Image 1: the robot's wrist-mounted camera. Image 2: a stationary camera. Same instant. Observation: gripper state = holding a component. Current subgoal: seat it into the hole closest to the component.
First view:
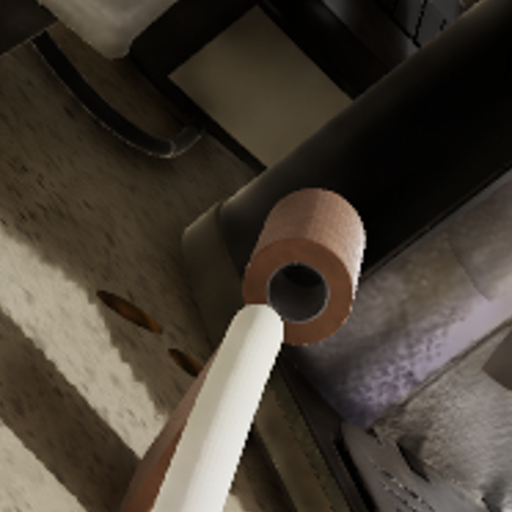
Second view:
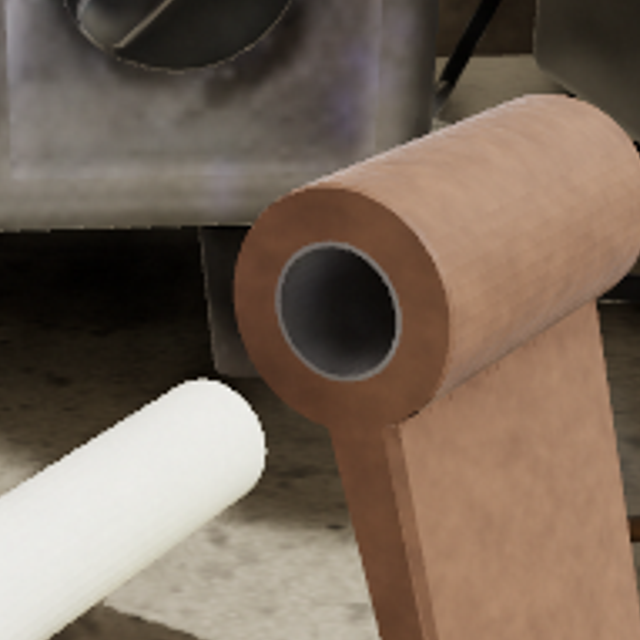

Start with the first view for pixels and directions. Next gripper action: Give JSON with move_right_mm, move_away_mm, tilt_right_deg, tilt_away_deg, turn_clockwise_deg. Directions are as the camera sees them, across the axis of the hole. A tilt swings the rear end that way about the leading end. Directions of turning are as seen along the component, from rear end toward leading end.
{"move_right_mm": 5.0, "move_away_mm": -4.3, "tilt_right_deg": 3, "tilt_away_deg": -3, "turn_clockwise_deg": 0}
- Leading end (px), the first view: (259, 326)
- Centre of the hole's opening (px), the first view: (297, 292)
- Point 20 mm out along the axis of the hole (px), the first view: (288, 323)
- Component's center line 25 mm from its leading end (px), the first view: (235, 374)
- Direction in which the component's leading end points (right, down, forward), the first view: [0.20, -0.34, 0.92]
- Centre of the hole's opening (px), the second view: (336, 312)
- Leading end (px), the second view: (225, 430)
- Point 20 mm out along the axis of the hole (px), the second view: (198, 385)
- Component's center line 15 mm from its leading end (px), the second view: (109, 507)
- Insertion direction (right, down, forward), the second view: [0.63, -0.36, 0.69]
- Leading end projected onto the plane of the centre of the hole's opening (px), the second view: (317, 378)
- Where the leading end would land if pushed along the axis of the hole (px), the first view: (266, 305)
